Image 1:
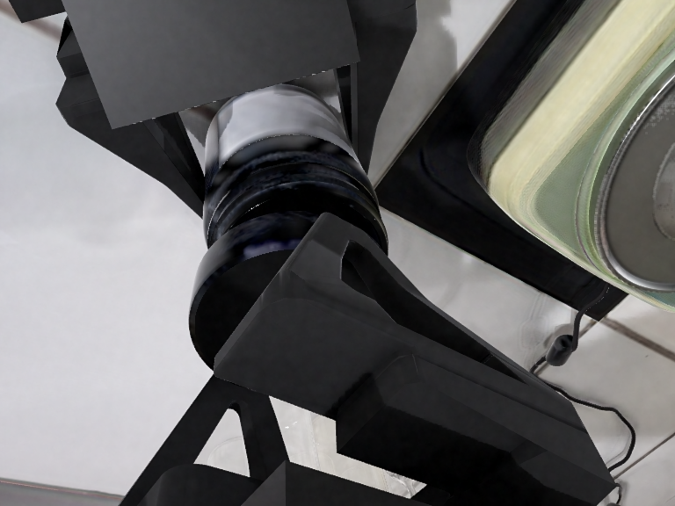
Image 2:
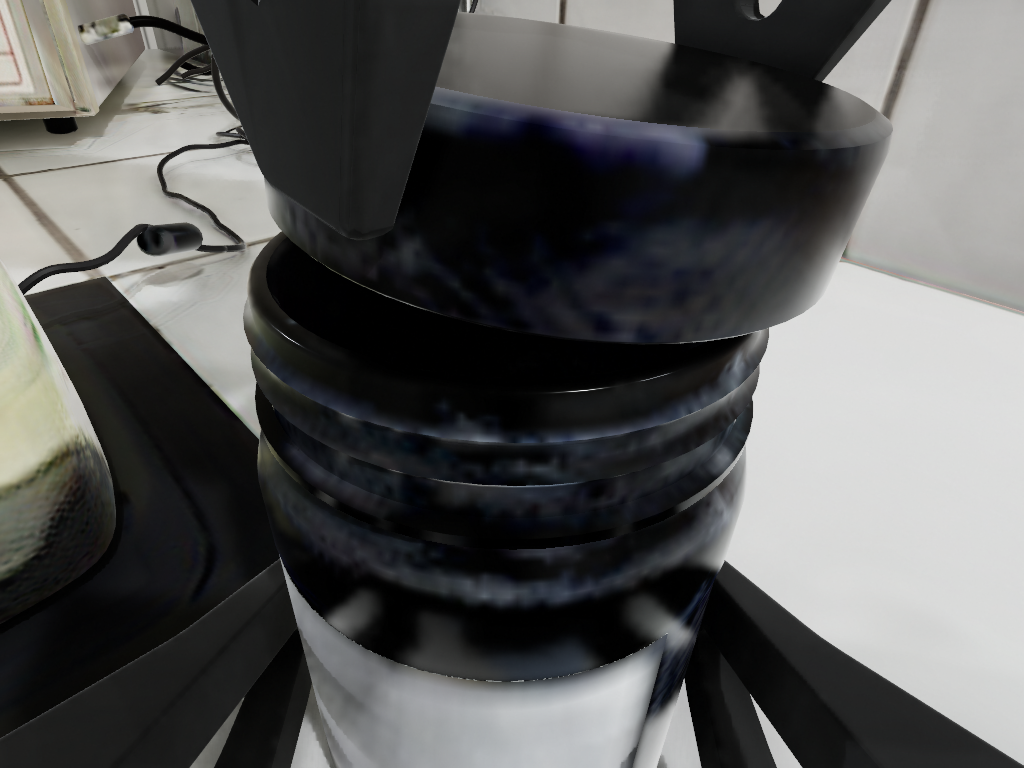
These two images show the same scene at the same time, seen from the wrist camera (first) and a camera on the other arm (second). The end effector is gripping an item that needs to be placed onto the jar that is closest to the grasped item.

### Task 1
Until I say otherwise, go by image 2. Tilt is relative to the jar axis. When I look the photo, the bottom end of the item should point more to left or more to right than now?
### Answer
right
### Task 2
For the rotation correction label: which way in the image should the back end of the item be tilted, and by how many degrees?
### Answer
Left, 6°
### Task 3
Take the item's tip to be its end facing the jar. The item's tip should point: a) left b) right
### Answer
b
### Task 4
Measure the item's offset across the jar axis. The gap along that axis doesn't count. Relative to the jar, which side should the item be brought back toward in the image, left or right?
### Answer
Left
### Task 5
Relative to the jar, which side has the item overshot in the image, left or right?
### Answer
Right
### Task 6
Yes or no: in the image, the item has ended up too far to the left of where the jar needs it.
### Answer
No
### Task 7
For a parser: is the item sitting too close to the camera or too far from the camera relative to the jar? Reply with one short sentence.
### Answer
It is too far from the camera.
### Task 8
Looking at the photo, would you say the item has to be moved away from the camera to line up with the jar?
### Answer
No
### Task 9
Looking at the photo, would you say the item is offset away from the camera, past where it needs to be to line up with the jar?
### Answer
Yes
